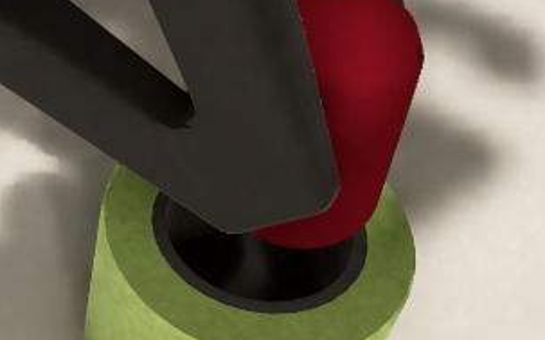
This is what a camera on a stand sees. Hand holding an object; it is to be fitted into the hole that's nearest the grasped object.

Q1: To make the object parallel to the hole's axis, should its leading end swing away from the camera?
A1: No

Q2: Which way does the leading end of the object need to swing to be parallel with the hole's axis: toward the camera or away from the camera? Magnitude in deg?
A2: Toward, 2°

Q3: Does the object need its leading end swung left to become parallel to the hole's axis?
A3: Yes

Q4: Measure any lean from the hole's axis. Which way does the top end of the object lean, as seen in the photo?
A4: Left

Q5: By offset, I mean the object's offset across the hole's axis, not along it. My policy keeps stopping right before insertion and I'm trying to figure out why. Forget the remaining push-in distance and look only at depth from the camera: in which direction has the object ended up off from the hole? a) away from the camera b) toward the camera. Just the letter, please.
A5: a

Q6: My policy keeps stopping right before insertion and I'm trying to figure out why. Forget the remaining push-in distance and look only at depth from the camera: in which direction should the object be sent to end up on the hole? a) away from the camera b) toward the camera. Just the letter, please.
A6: b

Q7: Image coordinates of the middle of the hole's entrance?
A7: [259, 224]

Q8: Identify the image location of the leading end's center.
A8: [295, 188]

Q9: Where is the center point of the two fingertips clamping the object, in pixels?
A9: [324, 161]

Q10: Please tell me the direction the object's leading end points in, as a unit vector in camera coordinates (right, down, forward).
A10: [-0.05, 0.65, 0.76]

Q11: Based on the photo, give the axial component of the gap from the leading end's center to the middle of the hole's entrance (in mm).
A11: 5.4 mm

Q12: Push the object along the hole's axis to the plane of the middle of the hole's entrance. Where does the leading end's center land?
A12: [284, 218]
